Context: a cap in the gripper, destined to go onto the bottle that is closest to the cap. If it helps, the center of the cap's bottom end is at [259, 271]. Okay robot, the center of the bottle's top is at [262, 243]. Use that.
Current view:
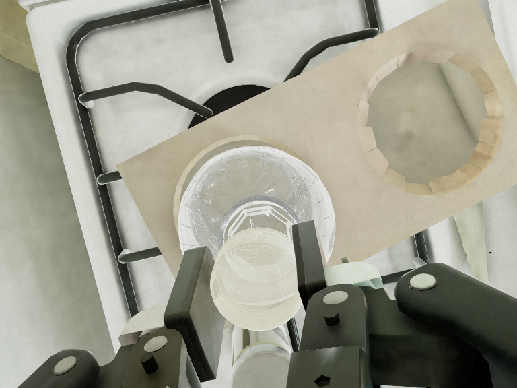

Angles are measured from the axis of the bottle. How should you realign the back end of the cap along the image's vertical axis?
Tilt it up

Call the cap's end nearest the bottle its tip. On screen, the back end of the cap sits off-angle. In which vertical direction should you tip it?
Up
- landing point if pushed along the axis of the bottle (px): [259, 268]
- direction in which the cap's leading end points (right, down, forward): [0.06, -0.21, 0.98]
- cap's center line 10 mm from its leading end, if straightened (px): [261, 278]

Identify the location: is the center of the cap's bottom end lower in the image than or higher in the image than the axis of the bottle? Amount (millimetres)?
lower, 7.9 mm

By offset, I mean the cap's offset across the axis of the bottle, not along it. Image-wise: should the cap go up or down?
Up

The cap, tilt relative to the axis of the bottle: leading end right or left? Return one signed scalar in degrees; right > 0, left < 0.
6

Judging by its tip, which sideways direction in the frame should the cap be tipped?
Left

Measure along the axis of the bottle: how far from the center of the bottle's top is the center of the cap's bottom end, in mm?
Unclear from nearly end-on: roughly 0 to 9 mm. A side view would settle it.
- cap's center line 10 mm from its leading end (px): [257, 283]
